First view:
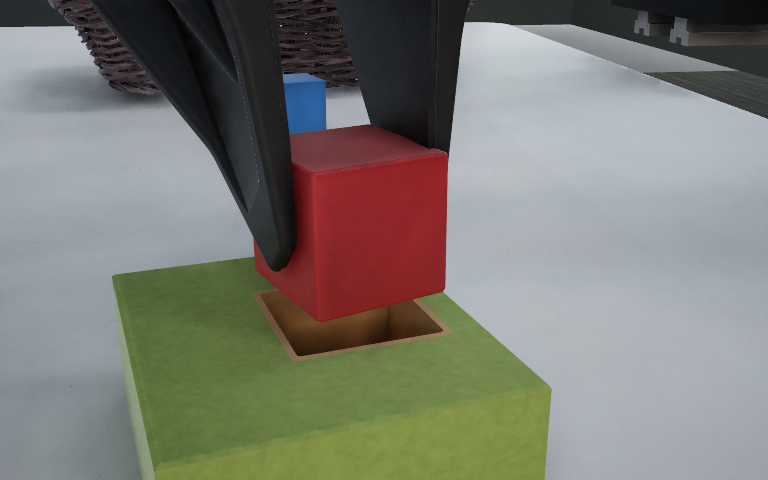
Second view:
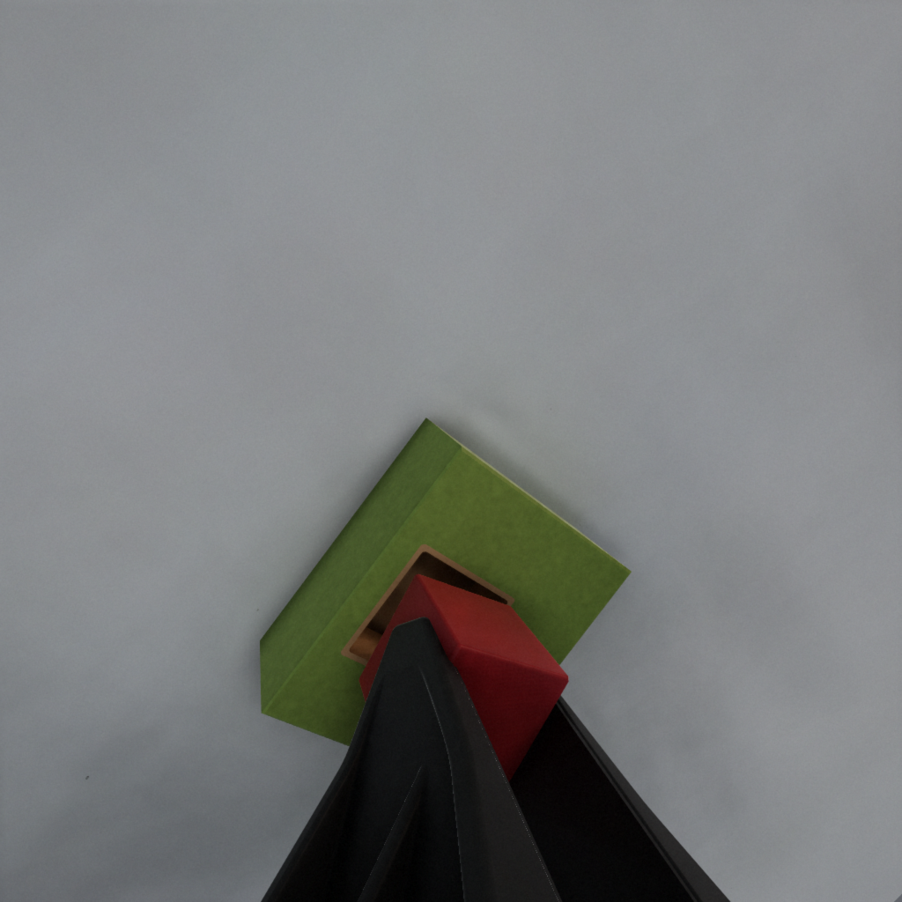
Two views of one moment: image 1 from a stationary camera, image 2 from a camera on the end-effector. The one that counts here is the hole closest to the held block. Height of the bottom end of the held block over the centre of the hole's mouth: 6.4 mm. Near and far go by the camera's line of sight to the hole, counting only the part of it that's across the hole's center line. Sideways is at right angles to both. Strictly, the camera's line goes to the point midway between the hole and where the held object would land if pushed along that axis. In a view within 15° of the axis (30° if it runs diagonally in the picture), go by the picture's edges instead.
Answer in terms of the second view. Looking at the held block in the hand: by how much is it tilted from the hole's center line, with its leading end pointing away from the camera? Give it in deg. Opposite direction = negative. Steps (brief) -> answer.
Leading end at [436, 641]
10 mm back along its center line: [450, 667]
If it were straight, that would be at [449, 667]
The difference has a component of 0.2 px farther from the camera
At about 3.45 px/mm, that's 0.2 / 3.45 = 0.1 mm
Its tail end leans asin(0.1 / 10) = 1° that way, so its leading end points closer to the camera
=> -1
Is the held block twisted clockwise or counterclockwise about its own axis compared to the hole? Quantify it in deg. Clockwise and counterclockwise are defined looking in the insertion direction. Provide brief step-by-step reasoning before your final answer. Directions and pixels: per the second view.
Across its leading end, its midline runs from [408, 692] to [465, 589]
Matched to the hole, that would run from [400, 689] to [473, 592]
So it's rolled about 10° counterclockwise
=> 10° counterclockwise
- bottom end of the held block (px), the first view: [347, 282]
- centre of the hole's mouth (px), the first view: [347, 311]
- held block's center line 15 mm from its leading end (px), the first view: [346, 212]
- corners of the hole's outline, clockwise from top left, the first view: [258, 293], [387, 275], [445, 331], [297, 357]
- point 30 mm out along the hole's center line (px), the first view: [345, 170]
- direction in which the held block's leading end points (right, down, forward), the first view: [0.00, 0.94, 0.34]
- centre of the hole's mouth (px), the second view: [431, 625]
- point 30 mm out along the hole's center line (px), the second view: [473, 707]
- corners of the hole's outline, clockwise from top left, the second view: [423, 550], [508, 601], [438, 693], [347, 651]
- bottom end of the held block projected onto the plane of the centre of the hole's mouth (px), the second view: [429, 626]
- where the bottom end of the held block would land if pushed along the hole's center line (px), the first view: [348, 310]
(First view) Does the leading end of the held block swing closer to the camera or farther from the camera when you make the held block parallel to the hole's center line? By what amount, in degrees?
0°
